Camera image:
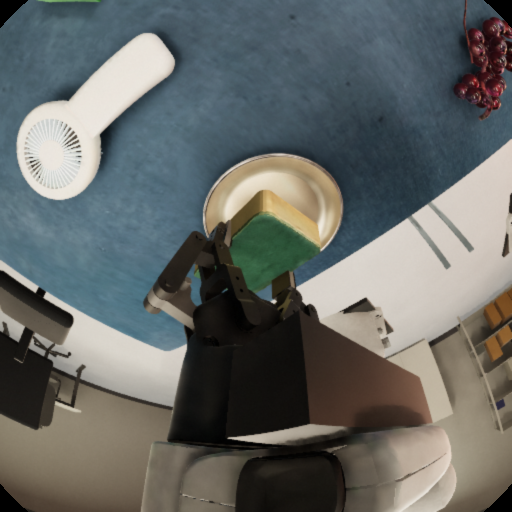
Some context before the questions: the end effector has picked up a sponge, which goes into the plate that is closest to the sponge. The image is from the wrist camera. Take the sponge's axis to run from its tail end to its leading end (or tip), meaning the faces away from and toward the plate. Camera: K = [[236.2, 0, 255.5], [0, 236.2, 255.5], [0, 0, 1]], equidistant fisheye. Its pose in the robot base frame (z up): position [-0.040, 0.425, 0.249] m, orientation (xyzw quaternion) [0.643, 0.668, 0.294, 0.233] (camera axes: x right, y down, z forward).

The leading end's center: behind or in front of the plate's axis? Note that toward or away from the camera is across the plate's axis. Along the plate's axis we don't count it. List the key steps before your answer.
Leading end at [254, 240], plate at [275, 222]
Gap along the axis ≈ 12.7 mm
Pushed straight in, it lands at [253, 232]
Its miss has a component of 6.5 px away from the viewer
Scale that way ≈ 0.81 px/mm
Offset = 6.5 / 0.81 = 8.0 mm
So: Behind
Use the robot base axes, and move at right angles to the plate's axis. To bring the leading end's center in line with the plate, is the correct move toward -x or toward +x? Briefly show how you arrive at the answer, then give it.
Move to the right ≈ 22.4 mm, along [-0.21, 0.98, 0.00]
Move away from the viewer ≈ -8.1 mm, along [0.98, 0.21, 0.00]
x: 22.4 × -0.21 + -8.1 × 0.98 = -12.6 mm
So: -x
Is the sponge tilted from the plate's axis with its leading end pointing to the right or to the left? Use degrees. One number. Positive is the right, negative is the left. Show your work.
Leading end at [254, 240]
20 mm back along its center line: [253, 256]
If it were straight, that would be at [255, 254]
The difference has a component of 2.4 px to the left
At about 1.12 px/mm, that's 2.4 / 1.12 = 2.1 mm
Its tail end leans asin(2.1 / 20) = 6° that way, so its leading end points to the right
So: 6
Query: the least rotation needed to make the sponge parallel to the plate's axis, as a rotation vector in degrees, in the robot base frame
[-5, -8, 0]
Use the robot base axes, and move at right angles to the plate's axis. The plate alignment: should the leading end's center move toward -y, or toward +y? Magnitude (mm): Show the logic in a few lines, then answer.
Move to the right ≈ 22.4 mm, along [-0.21, 0.98, 0.00]
Move away from the viewer ≈ -8.1 mm, along [0.98, 0.21, 0.00]
y: 22.4 × 0.98 + -8.1 × 0.21 = 20.3 mm
So: +y, 20.3 mm
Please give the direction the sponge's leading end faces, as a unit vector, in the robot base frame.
[-0.14, 0.08, -0.99]
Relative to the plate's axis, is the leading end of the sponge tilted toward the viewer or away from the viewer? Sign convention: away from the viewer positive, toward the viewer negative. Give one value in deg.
-7
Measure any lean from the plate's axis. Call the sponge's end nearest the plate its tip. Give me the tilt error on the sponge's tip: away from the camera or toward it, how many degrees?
Toward the camera, 7°
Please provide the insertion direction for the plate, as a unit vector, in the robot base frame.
[0.00, 0.00, -1.00]
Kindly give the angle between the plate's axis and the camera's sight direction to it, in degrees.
37°
